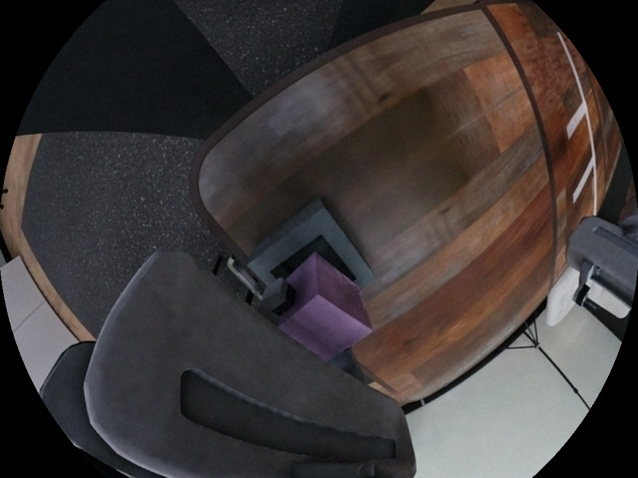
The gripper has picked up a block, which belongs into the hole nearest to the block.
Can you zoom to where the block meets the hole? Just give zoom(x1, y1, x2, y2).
zoom(190, 150, 390, 350)
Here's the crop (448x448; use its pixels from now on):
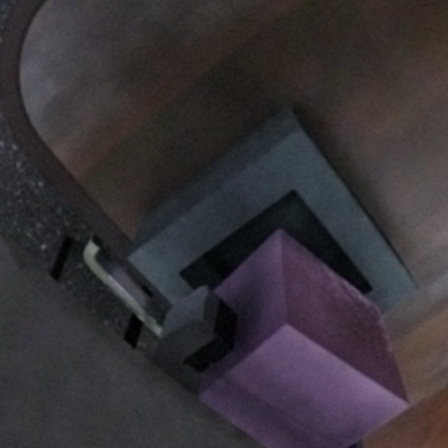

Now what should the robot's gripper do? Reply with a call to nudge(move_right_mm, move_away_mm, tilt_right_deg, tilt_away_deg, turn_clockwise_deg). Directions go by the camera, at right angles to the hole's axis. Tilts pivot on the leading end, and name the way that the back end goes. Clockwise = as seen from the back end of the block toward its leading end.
nudge(0.1, -9.9, 3, -3, 11)

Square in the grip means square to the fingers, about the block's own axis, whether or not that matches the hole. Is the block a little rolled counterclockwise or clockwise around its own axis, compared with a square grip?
counterclockwise
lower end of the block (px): (282, 312)
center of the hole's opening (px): (278, 282)
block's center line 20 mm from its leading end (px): (285, 349)
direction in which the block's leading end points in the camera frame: [-0.05, -0.42, 0.91]
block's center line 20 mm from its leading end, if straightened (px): (287, 346)
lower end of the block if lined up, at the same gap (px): (279, 289)
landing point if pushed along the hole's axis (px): (281, 305)
